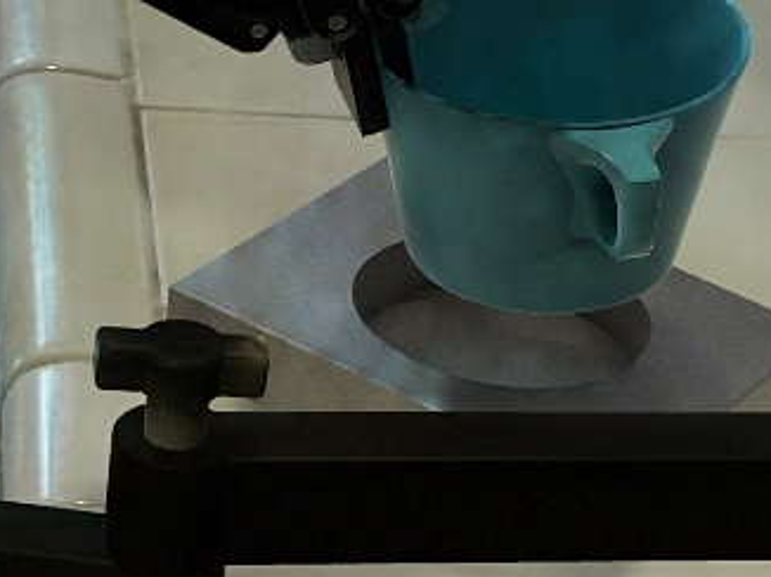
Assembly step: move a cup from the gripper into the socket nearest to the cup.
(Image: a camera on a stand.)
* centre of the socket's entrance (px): [502, 307]
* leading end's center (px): [539, 250]
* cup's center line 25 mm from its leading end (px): [544, 164]
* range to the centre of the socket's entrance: 100.9 cm
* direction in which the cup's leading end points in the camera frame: [-0.06, 0.81, 0.58]
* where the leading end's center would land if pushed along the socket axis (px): [527, 330]
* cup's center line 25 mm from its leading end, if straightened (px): [552, 165]
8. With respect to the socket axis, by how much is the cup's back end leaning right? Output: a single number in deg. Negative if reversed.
-5
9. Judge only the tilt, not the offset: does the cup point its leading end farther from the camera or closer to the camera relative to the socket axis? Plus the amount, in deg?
1° farther
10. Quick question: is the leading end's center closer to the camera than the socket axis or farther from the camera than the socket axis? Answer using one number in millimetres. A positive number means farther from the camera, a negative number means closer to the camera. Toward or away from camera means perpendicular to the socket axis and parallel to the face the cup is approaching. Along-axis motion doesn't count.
-9
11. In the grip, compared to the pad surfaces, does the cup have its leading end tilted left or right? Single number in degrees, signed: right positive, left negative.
-15
